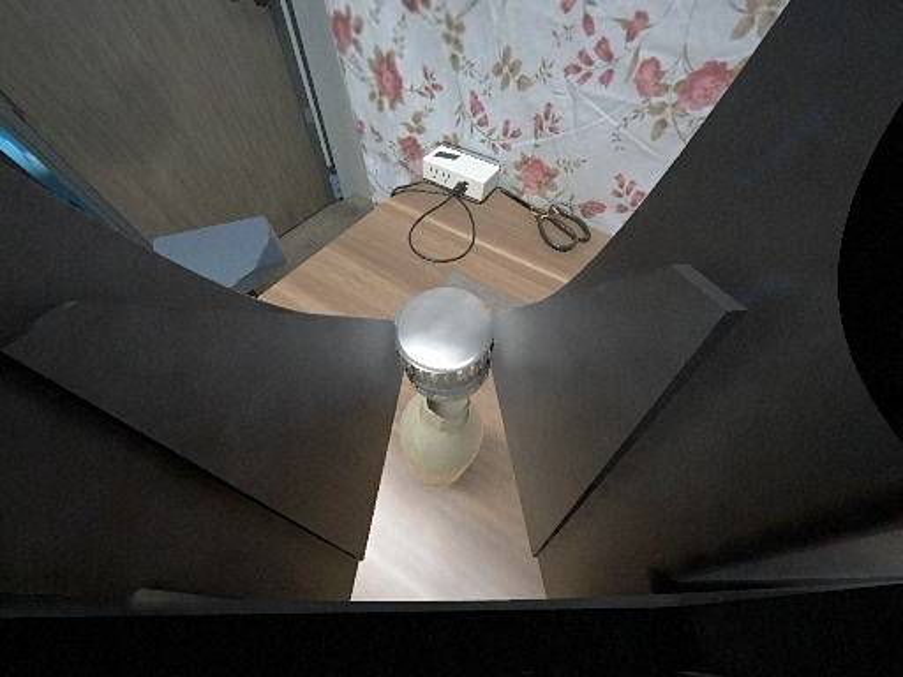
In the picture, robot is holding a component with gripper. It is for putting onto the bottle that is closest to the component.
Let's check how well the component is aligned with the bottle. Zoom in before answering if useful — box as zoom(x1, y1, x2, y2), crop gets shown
zoom(310, 290, 540, 520)
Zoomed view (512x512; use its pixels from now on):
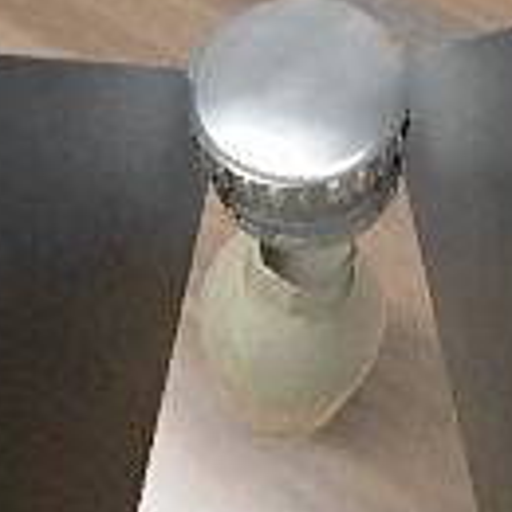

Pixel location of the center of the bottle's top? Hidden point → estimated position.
(304, 239)

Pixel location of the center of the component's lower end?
(307, 164)

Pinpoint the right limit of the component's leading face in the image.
(400, 173)

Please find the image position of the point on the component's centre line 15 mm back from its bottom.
(302, 125)

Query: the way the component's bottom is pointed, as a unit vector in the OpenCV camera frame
[0.05, 0.50, 0.87]

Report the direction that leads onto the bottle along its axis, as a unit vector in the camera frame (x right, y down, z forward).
[-0.07, 0.53, 0.85]

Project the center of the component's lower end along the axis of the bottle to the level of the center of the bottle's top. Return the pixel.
(295, 261)

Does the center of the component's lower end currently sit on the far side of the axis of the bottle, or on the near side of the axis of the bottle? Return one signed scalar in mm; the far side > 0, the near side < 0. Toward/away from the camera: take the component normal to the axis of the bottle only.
-6

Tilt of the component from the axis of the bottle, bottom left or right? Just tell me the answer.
right
